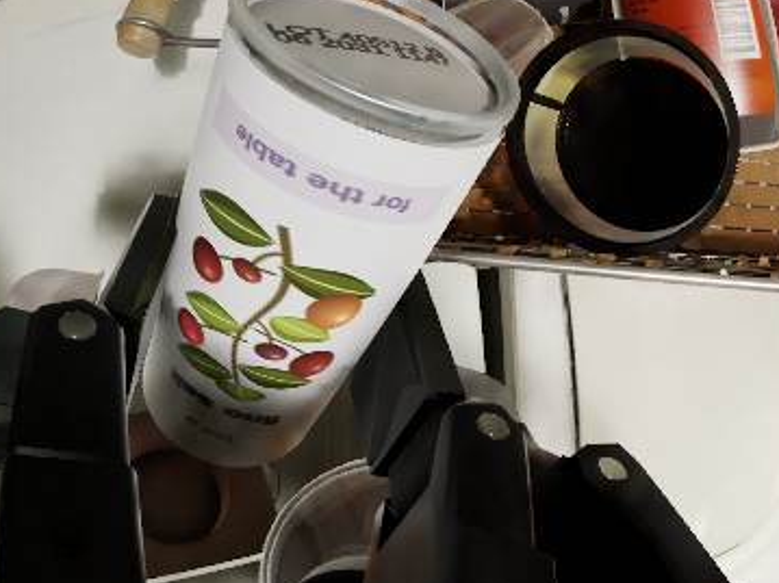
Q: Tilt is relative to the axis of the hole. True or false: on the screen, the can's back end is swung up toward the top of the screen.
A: True
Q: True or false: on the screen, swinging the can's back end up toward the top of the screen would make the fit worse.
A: True
